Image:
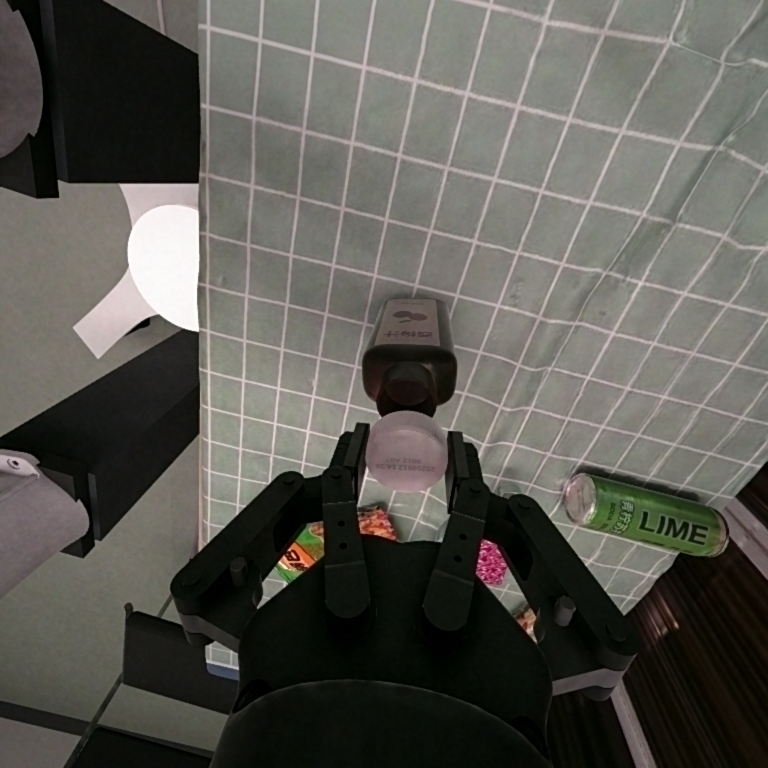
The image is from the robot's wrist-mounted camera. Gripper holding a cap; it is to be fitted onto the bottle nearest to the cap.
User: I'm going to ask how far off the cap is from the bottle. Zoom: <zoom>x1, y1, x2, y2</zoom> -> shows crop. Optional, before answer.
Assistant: <zoom>320, 360, 460, 500</zoom>
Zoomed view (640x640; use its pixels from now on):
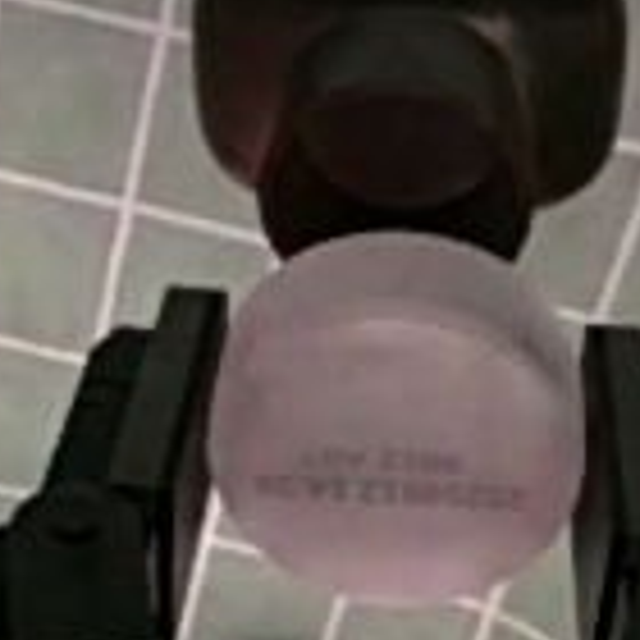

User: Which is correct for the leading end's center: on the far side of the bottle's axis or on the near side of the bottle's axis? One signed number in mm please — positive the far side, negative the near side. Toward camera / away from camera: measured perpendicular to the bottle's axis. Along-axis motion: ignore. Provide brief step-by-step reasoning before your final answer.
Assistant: Leading end at (399, 382), bottle at (394, 203)
Gap along the axis ≈ 23.4 mm
Pushed straight on, it lands at (407, 271)
Its miss has a component of 67.0 px to the far side
Scale that way ≈ 6.74 px/mm
Offset = 67.0 / 6.74 = 9.9 mm
So: 9.9

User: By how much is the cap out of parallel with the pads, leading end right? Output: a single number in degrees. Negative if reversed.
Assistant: 0

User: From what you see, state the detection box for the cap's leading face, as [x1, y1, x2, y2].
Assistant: [220, 230, 580, 522]

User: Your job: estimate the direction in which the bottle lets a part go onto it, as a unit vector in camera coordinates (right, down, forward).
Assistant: [0.10, -0.47, 0.88]

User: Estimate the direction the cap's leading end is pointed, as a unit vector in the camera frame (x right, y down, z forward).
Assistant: [0.10, -0.46, 0.88]

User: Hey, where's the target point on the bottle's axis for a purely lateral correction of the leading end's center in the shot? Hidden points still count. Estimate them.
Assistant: (384, 309)

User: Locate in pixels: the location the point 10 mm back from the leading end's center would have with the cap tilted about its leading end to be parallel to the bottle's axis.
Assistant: (395, 437)
